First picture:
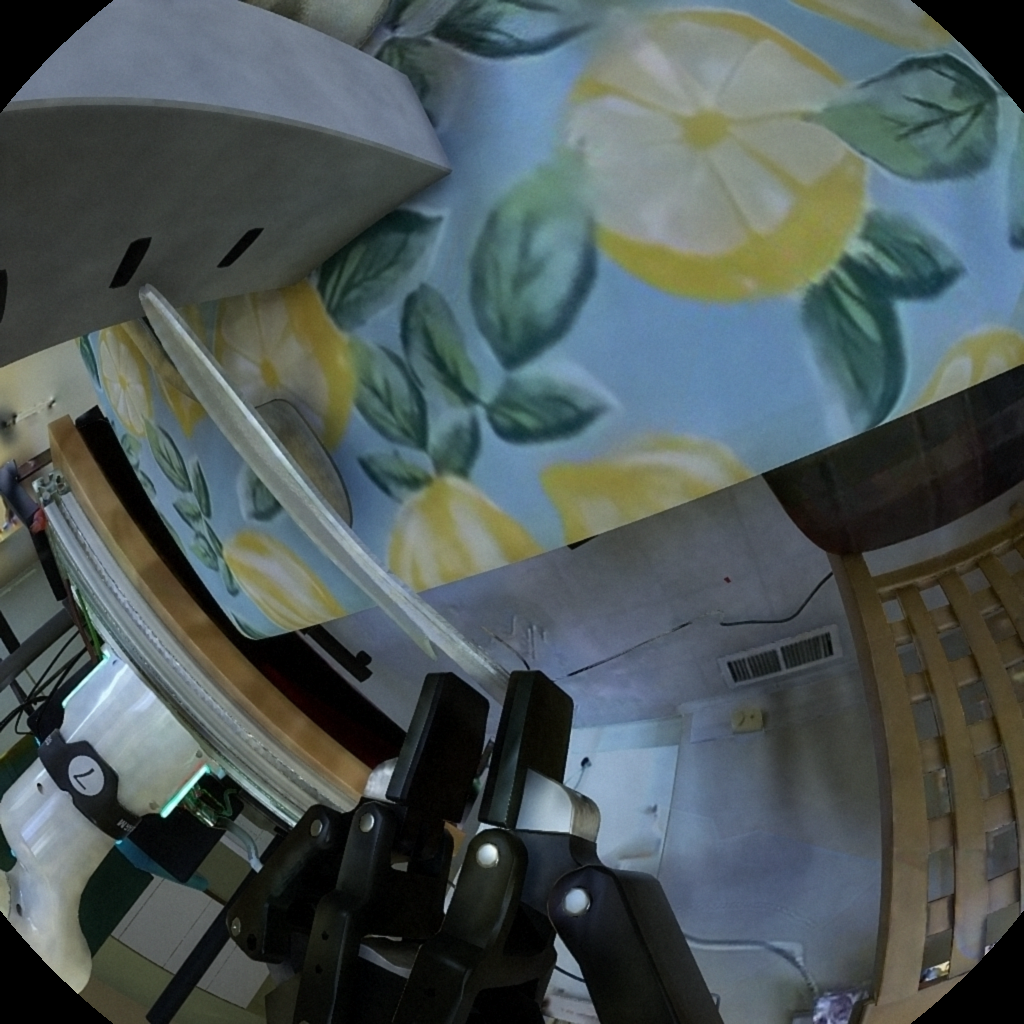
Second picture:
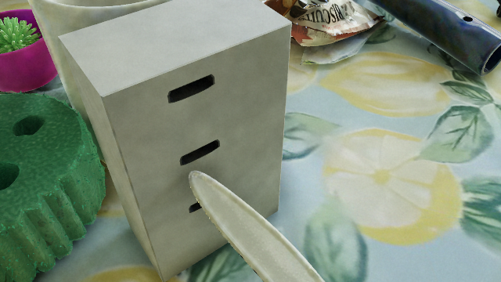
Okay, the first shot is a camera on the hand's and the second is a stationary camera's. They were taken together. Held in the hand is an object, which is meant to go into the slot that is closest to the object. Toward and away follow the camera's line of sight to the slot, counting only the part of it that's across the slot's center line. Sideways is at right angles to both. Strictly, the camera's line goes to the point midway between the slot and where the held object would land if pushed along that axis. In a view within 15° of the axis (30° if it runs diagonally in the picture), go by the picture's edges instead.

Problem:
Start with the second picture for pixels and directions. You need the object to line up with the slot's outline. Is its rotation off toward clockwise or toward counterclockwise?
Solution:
It's off toward counterclockwise.
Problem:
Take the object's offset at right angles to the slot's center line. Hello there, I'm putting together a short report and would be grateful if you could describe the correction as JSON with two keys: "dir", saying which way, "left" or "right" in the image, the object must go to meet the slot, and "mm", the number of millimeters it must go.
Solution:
{"dir": "right", "mm": 7}
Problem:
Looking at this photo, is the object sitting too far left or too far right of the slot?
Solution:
It's sitting too far left.
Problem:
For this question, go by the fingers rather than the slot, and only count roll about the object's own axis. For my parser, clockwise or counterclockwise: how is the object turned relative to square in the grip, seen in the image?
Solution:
counterclockwise
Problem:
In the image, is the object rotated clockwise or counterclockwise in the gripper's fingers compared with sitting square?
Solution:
counterclockwise
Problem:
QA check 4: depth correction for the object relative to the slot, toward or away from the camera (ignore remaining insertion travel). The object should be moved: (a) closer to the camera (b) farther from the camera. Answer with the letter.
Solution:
a
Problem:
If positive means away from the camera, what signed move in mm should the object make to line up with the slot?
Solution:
-2 mm
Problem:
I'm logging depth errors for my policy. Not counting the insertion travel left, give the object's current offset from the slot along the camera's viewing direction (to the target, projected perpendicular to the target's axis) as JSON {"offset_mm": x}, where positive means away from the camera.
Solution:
{"offset_mm": 2}
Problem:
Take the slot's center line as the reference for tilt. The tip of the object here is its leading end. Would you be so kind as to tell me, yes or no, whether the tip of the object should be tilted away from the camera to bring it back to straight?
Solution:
Yes
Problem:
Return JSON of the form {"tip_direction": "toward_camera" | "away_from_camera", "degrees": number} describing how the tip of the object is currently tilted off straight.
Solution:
{"tip_direction": "toward_camera", "degrees": 13}
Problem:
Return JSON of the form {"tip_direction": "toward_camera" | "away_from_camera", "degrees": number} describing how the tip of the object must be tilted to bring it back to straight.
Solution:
{"tip_direction": "away_from_camera", "degrees": 13}
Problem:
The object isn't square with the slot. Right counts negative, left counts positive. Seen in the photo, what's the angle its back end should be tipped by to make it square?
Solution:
4°
